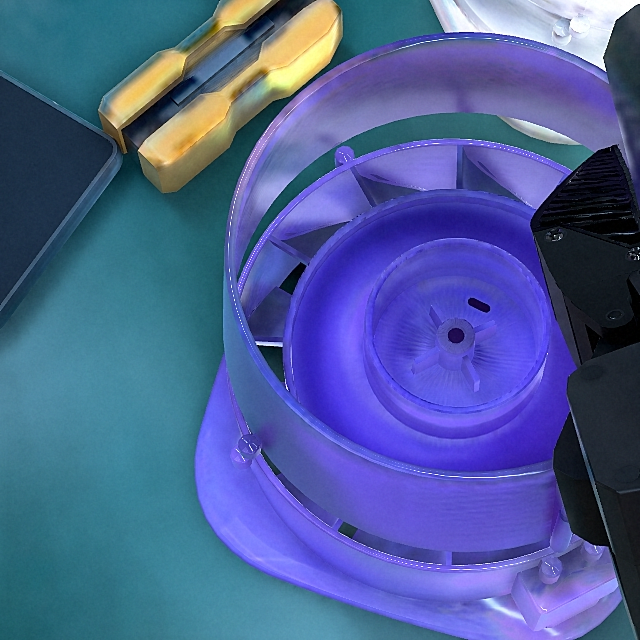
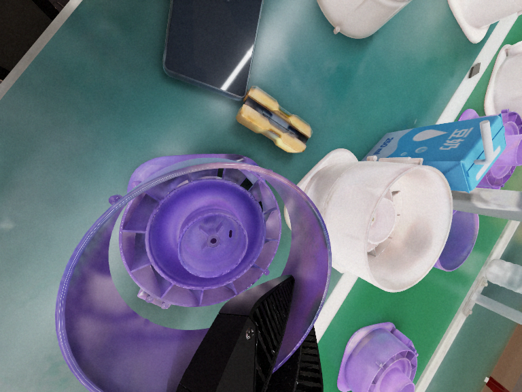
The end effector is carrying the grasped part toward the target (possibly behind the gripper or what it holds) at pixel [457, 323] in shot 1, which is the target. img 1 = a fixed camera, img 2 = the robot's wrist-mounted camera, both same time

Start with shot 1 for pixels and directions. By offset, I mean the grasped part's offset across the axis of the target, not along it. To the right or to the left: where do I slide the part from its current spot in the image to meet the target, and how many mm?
To the left, 1 mm

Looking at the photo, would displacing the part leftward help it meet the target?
Yes

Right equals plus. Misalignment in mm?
1 mm
